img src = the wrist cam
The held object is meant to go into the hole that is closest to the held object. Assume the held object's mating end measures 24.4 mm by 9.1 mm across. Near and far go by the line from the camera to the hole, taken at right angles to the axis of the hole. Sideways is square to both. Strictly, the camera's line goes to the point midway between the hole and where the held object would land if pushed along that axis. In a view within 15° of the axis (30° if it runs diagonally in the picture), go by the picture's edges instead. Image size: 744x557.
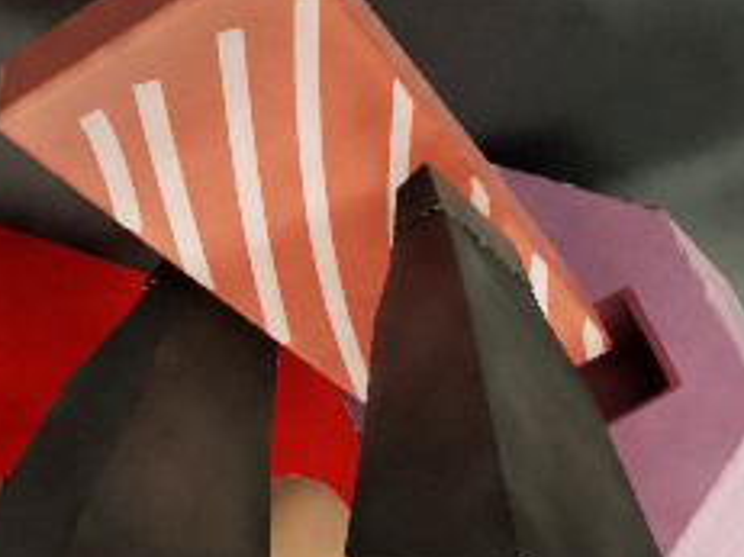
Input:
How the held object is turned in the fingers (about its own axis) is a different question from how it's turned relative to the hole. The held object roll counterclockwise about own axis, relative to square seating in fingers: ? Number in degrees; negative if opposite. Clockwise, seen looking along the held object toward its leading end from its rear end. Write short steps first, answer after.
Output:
Across its leading end, its midline runs from [409, 415] to [599, 316]
Square in the fingers, that would run from [403, 372] to [609, 360]
So it's rolled about 26° counterclockwise
So: 26
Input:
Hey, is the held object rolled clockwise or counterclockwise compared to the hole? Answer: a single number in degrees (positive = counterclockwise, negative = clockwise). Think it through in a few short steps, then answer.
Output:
Across its leading end, its midline runs from [409, 415] to [599, 316]
Matched to the hole, that would run from [409, 415] to [599, 316]
So it's rolled about 0°
So: 0
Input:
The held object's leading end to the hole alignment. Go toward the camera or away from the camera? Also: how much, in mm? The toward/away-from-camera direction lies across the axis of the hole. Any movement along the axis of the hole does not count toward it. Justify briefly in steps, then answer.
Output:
Leading end at [502, 366], hole at [538, 399]
Gap along the axis ≈ 1.3 mm
Pushed straight in, it lands at [506, 369]
Its miss has a component of 42.4 px away from the camera
Scale that way ≈ 8.24 px/mm
Offset = 42.4 / 8.24 = 5.1 mm
So: toward, 5.1 mm
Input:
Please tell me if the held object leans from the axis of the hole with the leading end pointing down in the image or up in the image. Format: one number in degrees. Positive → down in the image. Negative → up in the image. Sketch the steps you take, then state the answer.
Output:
Leading end at [502, 366]
50 mm back along its center line: [310, 178]
If it were straight, that would be at [284, 246]
The difference has a component of 72.1 px up in the image
At about 11.97 px/mm, that's 72.1 / 11.97 = 6.0 mm
Its rear end leans asin(6.0 / 50) = 7° that way, so its leading end points down in the image
So: 7
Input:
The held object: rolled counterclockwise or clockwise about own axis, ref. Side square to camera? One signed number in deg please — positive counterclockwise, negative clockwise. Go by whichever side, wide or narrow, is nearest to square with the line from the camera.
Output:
-19
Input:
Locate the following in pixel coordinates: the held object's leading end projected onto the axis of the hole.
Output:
[534, 397]
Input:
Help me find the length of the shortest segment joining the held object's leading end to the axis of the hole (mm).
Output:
5.3 mm
